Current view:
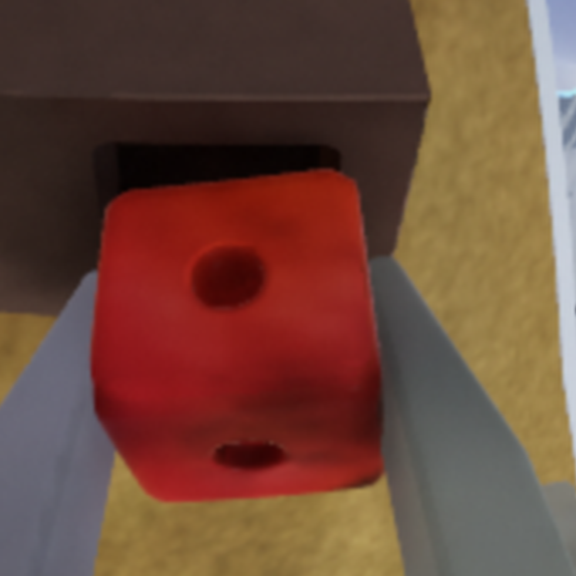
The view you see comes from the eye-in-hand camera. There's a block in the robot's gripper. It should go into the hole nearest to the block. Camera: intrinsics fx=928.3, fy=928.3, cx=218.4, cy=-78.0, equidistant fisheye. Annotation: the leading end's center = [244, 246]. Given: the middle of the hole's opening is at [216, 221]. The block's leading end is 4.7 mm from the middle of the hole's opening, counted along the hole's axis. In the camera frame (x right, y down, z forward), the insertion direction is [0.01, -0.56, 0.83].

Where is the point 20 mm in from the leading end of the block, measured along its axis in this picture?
[247, 364]
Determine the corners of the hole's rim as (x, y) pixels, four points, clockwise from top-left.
[89, 141], [343, 144], [322, 284], [110, 281]
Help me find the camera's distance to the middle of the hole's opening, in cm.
14.0 cm
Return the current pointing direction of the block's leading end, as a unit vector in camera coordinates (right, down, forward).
[0.00, -0.55, 0.84]
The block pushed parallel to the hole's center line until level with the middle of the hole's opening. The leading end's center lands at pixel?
[244, 220]
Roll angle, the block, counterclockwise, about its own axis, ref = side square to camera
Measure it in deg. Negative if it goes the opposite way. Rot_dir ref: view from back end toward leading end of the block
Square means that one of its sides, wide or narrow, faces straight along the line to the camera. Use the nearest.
7.6
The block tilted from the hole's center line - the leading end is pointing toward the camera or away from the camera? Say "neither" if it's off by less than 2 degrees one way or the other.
neither
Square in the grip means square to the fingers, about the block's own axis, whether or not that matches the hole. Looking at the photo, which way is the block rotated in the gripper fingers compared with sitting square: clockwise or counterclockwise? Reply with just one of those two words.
counterclockwise
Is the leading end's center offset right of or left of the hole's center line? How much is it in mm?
4.2 mm right
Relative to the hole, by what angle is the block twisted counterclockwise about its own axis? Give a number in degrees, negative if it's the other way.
9.7
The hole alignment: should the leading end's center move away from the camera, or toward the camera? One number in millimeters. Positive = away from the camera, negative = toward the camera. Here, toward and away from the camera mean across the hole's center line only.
0.2
